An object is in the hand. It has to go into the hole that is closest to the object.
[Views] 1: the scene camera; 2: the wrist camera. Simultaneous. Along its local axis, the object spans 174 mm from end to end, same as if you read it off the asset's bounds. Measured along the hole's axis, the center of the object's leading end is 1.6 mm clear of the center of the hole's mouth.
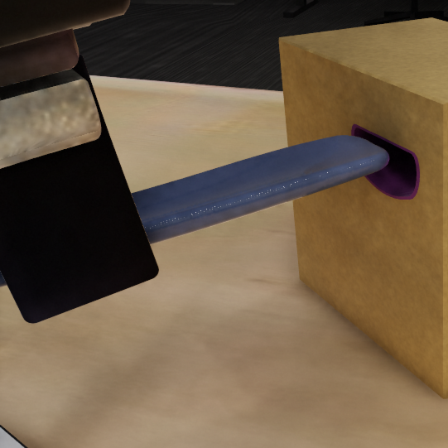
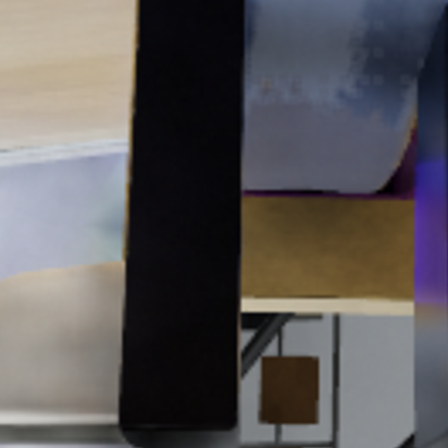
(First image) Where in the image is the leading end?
(378, 149)
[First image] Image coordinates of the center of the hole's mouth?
(383, 166)
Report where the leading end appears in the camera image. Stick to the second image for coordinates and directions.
(305, 179)
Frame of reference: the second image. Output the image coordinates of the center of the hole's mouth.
(314, 146)
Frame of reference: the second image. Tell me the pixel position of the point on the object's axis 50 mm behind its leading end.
(331, 47)
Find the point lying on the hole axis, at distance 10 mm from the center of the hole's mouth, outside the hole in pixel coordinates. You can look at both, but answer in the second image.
(317, 133)
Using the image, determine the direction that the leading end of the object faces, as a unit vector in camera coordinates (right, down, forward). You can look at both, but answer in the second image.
[-0.10, 0.31, 0.95]
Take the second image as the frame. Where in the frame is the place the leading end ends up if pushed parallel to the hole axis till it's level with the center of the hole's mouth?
(304, 181)
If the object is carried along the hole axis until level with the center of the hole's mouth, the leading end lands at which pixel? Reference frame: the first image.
(386, 148)
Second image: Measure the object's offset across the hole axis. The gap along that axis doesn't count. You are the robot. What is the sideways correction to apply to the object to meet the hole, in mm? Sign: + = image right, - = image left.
+1 mm
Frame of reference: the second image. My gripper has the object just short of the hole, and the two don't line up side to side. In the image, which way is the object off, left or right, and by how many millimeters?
Left, 1 mm
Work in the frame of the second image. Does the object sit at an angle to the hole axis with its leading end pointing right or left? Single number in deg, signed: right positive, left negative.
-0.9
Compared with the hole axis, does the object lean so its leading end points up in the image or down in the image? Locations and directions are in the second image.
Down
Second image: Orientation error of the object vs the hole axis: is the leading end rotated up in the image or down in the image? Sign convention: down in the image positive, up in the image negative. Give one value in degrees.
5.5
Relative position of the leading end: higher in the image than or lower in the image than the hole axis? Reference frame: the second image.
Lower
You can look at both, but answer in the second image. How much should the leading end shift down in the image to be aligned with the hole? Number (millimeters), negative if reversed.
-4
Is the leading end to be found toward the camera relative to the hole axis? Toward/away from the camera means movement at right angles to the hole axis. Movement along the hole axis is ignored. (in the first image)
Yes
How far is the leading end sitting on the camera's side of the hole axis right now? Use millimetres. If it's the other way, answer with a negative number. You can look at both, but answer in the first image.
2
